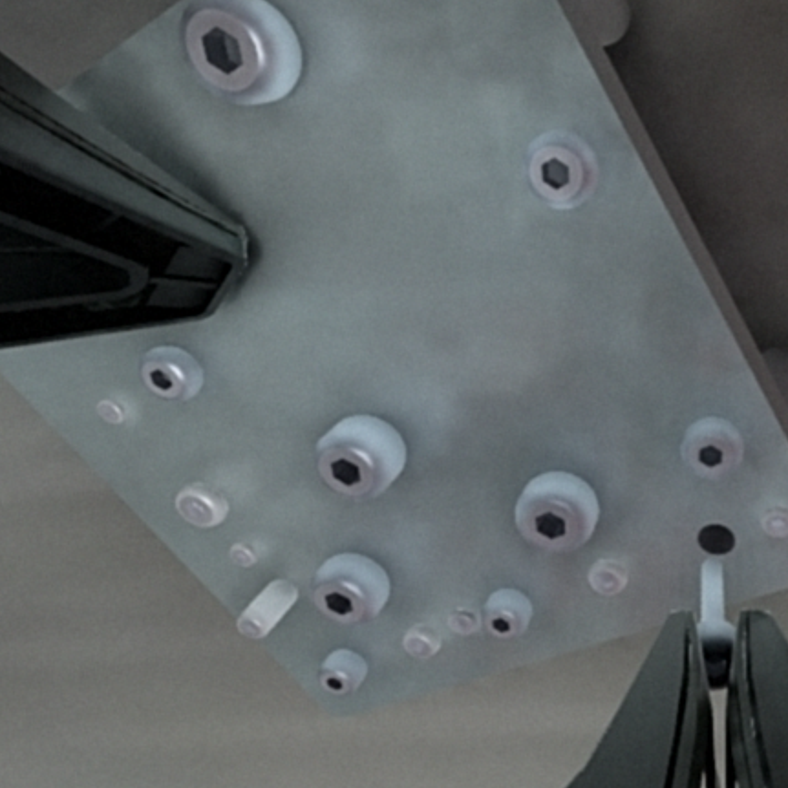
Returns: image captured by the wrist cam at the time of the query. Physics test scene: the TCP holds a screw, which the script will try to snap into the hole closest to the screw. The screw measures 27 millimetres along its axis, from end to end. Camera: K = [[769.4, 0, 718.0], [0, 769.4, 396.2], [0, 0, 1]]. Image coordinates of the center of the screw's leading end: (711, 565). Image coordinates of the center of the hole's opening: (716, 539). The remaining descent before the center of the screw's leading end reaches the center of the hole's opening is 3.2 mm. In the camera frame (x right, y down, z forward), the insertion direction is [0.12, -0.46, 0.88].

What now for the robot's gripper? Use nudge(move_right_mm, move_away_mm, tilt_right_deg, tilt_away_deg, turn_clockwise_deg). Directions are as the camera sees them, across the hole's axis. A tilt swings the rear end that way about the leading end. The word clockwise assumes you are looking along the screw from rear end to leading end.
nudge(-0.1, -2.8, -6, 14, 0)
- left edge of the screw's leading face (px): (701, 564)
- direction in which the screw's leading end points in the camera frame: [-0.02, -0.25, 0.97]
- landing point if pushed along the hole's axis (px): (714, 552)
